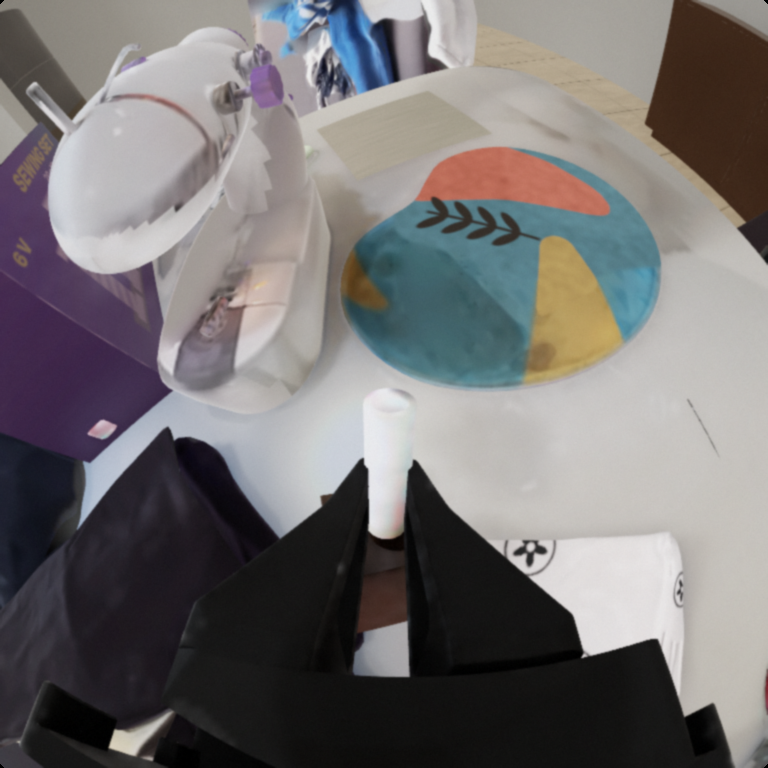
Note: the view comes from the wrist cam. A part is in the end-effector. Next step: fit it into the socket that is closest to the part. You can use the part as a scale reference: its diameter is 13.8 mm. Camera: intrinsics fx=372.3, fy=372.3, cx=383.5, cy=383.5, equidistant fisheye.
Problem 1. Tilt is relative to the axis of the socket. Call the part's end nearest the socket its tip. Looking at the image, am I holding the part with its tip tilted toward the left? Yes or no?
Yes
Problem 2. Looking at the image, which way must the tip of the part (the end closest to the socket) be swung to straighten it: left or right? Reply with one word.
right
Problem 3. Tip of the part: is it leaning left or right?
Left.
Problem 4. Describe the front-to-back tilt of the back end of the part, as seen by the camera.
Leaning toward the camera
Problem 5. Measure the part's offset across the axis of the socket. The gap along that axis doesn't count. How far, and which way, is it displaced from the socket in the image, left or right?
3.7 mm left
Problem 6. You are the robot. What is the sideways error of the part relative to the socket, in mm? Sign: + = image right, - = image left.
-3.7 mm
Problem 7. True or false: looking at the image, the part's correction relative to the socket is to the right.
True
